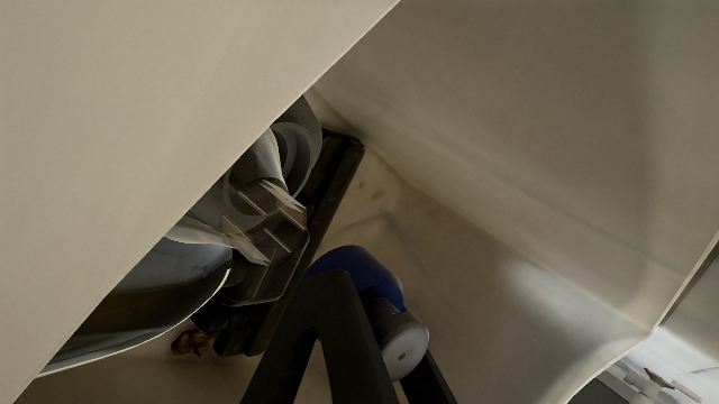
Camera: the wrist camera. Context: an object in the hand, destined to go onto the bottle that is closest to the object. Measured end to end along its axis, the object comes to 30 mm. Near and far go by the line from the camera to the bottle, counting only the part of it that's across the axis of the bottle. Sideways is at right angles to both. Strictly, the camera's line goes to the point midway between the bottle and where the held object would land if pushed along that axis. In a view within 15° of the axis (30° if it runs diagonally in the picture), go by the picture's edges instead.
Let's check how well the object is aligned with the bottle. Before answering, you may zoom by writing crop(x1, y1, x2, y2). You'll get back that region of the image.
crop(200, 90, 460, 350)
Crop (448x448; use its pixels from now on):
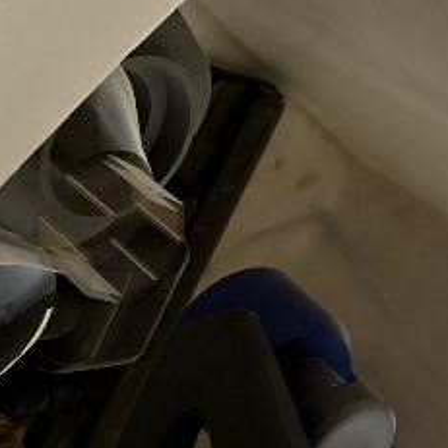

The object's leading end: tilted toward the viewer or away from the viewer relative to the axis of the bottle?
away

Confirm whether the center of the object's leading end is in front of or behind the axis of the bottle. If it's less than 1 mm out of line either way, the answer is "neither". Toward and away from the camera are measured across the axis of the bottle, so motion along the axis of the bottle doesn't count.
behind

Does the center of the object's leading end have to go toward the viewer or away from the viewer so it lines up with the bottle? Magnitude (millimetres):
toward, 13 mm

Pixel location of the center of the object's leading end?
(237, 337)

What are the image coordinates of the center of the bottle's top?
(136, 249)

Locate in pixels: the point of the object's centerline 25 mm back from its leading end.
(327, 435)

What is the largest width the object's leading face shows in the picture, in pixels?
164 px

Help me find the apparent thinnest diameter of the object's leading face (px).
107 px

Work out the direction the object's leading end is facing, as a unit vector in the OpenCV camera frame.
[-0.54, -0.44, 0.72]

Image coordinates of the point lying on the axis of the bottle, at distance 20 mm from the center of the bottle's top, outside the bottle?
(218, 321)

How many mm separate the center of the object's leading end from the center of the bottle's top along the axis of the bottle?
17 mm

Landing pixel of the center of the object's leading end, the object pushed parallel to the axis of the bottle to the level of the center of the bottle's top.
(169, 278)

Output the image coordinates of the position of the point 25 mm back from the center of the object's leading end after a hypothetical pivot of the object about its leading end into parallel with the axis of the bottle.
(350, 437)
